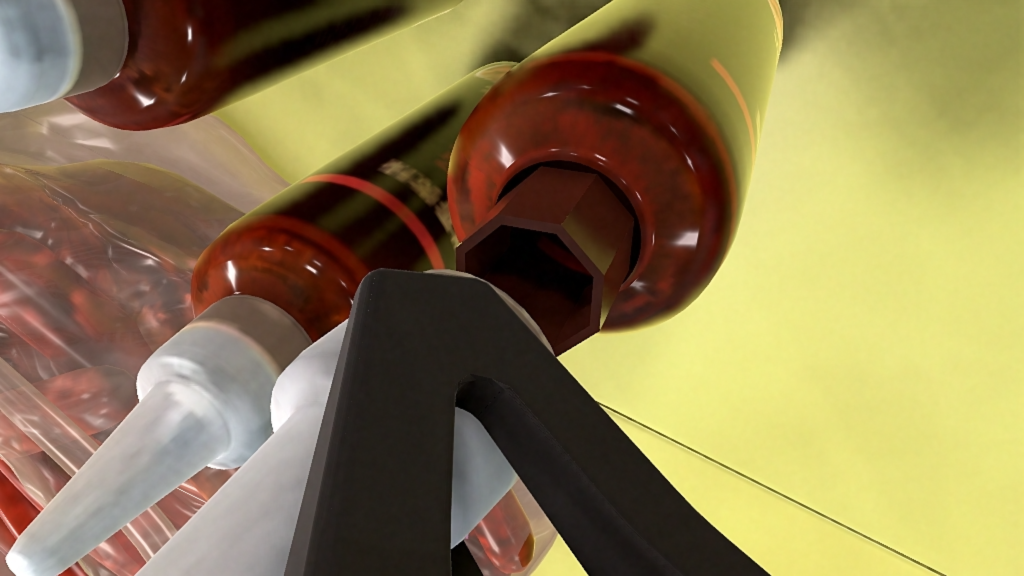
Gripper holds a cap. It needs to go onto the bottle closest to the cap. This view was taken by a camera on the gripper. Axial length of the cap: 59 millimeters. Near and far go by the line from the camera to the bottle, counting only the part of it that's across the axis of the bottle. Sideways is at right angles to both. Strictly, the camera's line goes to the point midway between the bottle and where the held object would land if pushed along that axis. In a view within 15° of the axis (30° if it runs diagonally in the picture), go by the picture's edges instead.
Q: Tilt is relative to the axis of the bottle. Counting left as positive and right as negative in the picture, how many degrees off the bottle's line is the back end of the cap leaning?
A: 10°
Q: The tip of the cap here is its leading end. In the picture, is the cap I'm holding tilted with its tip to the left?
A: No
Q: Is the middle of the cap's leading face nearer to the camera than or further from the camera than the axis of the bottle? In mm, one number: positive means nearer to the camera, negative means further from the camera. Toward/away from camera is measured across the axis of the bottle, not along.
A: -6
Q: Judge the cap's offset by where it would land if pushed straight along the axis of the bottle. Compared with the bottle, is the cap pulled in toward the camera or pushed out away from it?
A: Pushed out
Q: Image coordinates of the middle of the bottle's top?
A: (526, 289)
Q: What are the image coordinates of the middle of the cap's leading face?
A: (469, 368)
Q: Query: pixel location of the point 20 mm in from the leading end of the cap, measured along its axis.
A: (367, 459)
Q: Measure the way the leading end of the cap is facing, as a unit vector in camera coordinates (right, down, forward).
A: [0.51, -0.41, 0.76]
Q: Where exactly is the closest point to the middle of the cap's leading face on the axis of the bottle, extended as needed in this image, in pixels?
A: (492, 338)
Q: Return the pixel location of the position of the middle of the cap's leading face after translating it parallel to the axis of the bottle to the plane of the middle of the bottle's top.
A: (504, 317)
